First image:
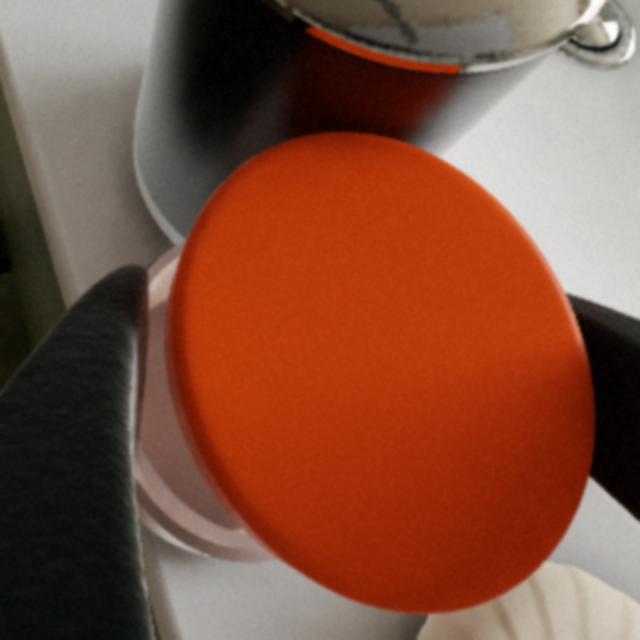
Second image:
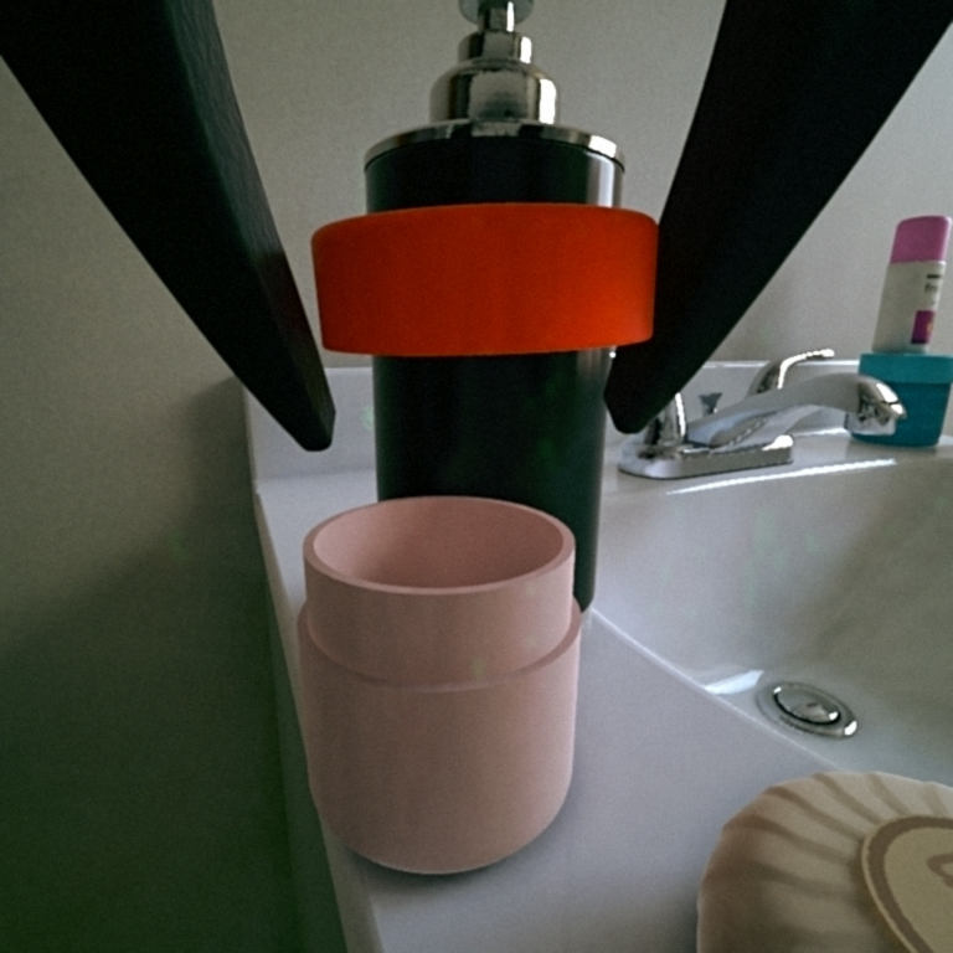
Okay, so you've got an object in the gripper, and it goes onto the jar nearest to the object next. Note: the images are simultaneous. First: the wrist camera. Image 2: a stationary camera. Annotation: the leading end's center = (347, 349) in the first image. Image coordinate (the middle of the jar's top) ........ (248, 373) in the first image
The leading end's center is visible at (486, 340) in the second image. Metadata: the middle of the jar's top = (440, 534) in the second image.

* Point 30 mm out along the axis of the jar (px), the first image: (284, 346)
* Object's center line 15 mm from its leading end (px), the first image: (374, 337)
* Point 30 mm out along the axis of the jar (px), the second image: (439, 374)
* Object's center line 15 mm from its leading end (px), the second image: (483, 246)
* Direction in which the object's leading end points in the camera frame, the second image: [0.03, 0.95, 0.30]
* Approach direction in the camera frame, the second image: [-0.01, 0.97, 0.25]
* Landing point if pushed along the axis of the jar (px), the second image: (483, 535)
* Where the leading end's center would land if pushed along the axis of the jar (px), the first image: (292, 380)

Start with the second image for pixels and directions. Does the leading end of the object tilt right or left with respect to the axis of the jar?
Right

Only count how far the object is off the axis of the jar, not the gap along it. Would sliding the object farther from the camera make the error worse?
No

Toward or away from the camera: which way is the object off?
Toward the camera

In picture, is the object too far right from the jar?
Yes

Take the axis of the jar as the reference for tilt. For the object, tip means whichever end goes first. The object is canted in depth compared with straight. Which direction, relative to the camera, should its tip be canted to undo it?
Toward the camera

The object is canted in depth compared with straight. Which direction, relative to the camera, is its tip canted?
Away from the camera

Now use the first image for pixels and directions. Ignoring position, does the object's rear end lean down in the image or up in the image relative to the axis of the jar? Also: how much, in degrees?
Down, 2.8°
